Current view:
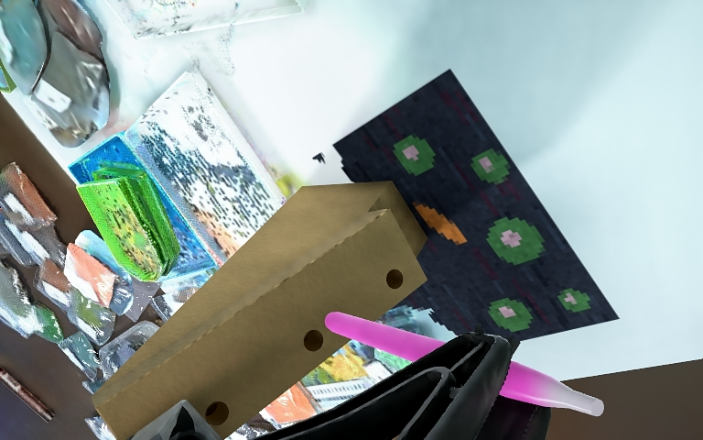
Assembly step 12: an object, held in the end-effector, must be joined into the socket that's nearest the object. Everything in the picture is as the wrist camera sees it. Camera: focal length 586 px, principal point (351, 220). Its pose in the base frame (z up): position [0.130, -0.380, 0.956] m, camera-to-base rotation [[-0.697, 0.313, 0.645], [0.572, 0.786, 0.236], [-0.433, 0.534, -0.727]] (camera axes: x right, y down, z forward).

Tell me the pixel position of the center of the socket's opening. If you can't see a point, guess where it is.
(313, 340)
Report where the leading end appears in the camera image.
(332, 320)
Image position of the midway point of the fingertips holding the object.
(508, 366)
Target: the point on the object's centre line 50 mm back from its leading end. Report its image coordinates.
(398, 342)
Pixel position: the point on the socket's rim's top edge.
(315, 329)
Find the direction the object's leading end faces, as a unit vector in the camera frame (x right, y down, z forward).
[-0.39, 0.04, 0.92]
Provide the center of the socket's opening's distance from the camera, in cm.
24.3 cm
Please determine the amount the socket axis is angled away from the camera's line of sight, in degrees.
25 degrees
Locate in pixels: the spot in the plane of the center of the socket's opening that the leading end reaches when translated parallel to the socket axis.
(298, 315)
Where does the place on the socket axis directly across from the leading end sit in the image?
(349, 349)
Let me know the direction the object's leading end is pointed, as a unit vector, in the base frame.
[0.88, 0.02, -0.48]
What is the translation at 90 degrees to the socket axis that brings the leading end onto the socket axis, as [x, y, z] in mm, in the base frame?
[0.7, 12.3, 1.5]
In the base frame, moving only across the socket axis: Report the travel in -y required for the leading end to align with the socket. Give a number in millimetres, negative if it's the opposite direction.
-12.3
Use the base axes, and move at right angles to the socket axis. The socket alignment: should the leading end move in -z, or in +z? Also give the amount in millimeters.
+z, 1.5 mm
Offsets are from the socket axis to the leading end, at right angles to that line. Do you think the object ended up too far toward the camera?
Yes
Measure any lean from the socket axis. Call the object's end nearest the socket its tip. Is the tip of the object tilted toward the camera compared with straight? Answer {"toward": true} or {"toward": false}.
{"toward": false}
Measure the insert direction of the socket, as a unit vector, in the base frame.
[0.92, 0.00, -0.40]
